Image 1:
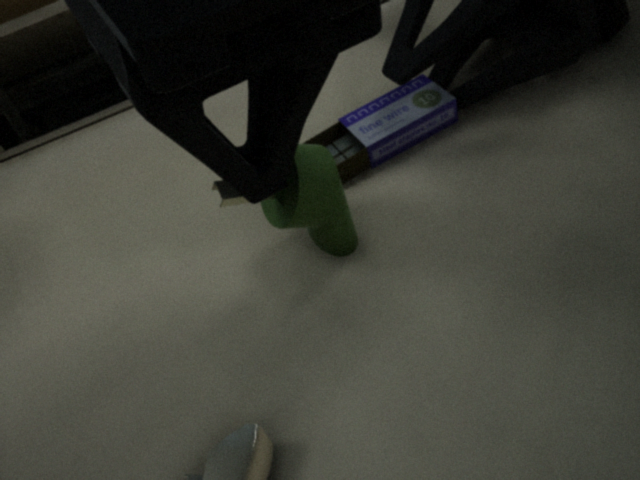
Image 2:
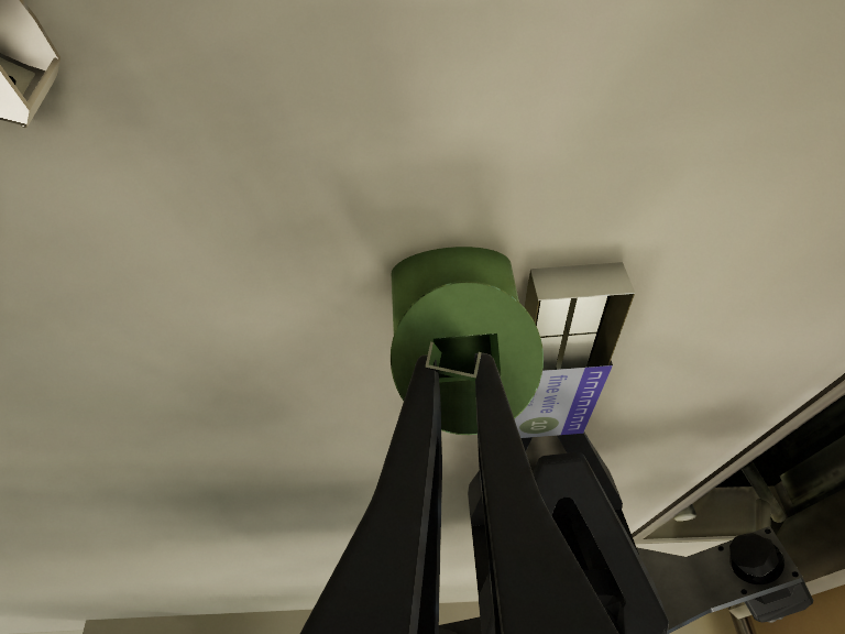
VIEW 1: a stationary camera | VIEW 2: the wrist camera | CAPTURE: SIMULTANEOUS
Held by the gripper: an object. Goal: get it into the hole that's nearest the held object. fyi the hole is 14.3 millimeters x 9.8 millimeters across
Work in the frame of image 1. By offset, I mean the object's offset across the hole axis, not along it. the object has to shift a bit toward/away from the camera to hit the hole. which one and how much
away, 3 mm
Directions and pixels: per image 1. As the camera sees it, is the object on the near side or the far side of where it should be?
the near side
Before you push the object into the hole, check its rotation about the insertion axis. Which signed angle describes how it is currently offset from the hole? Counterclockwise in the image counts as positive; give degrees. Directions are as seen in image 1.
-17°
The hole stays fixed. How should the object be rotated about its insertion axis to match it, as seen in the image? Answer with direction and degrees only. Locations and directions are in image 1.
counterclockwise 17 degrees
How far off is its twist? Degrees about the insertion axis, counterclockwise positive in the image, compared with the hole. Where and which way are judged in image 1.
-17
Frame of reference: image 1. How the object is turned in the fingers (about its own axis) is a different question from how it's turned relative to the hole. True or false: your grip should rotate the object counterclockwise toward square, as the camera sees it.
True
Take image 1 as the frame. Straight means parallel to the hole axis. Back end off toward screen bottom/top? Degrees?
Toward screen bottom, 7°
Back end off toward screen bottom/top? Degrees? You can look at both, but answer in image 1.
Toward screen bottom, 7°
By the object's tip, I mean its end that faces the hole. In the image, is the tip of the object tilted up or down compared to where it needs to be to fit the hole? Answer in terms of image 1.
up
